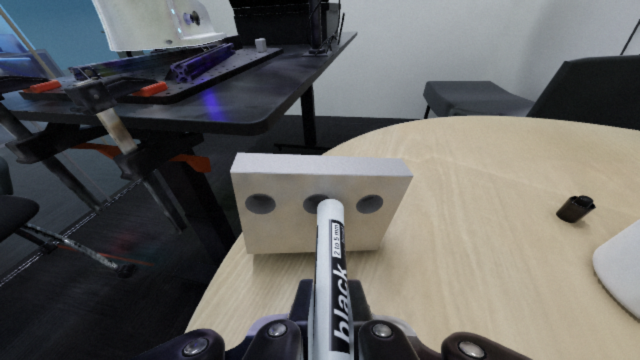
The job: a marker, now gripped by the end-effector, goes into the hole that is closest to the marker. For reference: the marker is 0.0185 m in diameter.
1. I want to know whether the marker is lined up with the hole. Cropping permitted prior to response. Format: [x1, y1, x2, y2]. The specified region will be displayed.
[240, 140, 400, 300]
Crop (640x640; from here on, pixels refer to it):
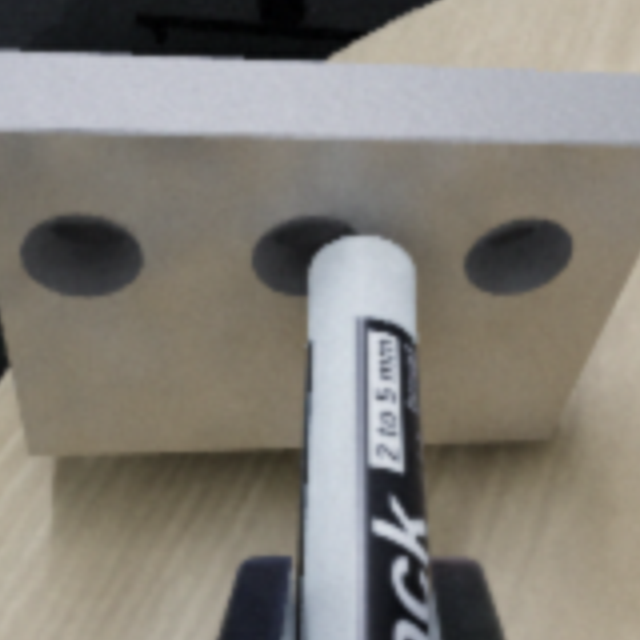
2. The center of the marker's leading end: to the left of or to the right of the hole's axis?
right
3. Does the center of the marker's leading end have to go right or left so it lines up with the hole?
left
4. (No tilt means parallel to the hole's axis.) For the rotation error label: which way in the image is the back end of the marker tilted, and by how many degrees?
Left, 7.7°
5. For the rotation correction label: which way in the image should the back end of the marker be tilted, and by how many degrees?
Right, 7.7°
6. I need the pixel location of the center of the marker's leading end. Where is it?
[361, 271]
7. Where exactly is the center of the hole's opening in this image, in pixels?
[309, 258]
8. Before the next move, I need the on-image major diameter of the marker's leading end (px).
104 px
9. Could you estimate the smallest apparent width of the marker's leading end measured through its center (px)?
72 px
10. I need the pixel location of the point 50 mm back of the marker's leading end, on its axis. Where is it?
[363, 552]
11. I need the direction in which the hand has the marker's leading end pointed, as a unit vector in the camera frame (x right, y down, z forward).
[0.04, -0.63, 0.78]
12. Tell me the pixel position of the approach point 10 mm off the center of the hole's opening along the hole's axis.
[314, 300]
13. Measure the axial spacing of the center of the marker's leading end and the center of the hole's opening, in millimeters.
5 mm
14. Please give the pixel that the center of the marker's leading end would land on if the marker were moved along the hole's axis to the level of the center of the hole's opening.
[358, 253]
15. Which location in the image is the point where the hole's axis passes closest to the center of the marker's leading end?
[311, 276]
